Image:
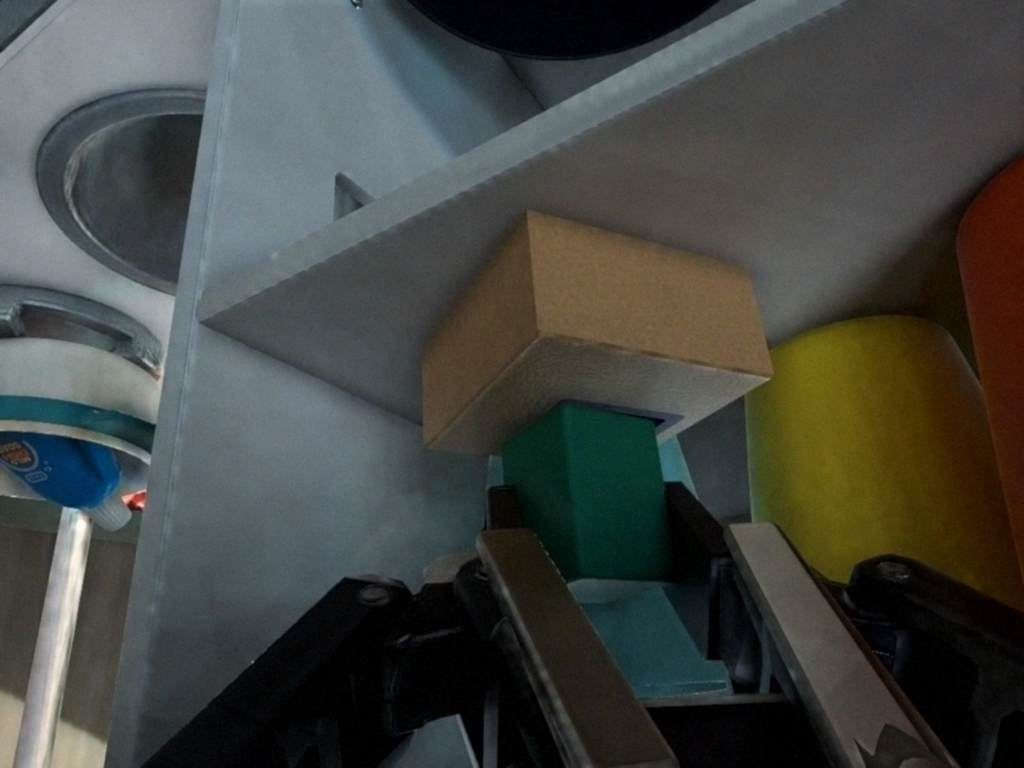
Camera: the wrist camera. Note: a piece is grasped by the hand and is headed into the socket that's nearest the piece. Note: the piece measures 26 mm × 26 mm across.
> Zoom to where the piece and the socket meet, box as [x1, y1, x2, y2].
[410, 240, 800, 630]
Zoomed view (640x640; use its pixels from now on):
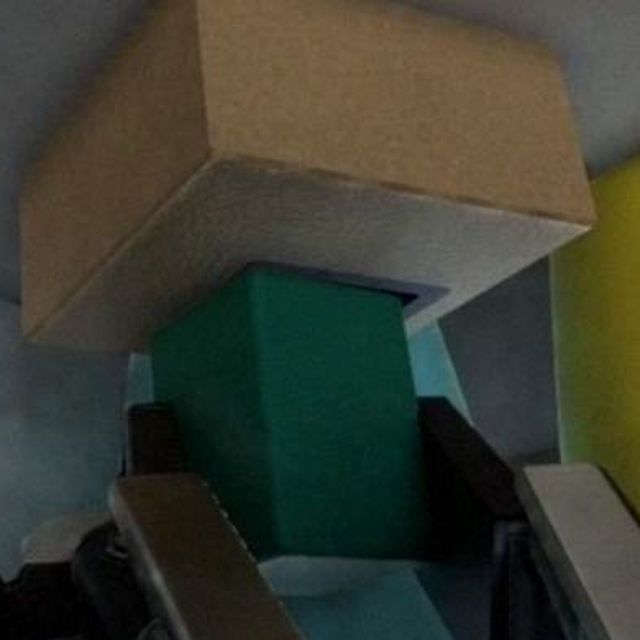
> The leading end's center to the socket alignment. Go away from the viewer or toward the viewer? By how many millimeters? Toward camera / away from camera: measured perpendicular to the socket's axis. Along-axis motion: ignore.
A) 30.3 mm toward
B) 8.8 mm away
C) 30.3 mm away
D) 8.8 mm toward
B
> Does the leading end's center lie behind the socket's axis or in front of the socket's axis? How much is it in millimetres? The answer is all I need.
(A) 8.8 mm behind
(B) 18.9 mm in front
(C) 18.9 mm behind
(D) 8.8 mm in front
D
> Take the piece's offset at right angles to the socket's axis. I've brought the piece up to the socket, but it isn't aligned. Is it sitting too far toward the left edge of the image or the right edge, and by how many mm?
The left edge, 3.2 mm
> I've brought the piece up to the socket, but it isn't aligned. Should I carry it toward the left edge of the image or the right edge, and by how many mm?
The right edge, 3.2 mm
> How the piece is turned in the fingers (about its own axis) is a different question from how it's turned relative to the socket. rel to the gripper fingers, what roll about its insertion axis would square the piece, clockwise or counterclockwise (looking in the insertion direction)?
counterclockwise
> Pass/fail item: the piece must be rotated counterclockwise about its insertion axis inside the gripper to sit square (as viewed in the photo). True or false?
True
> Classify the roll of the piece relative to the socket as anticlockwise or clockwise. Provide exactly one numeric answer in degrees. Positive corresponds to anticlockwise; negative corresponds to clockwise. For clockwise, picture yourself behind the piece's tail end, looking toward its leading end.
-6
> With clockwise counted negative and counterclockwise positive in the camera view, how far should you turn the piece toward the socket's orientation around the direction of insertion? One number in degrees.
+6°
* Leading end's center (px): (271, 314)
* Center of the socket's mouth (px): (294, 318)
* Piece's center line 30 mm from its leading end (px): (297, 530)
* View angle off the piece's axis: 69°
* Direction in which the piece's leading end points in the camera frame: [-0.07, -0.90, 0.42]
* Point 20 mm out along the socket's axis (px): (311, 451)
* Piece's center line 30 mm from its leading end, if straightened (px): (296, 529)
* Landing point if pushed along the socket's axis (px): (270, 298)
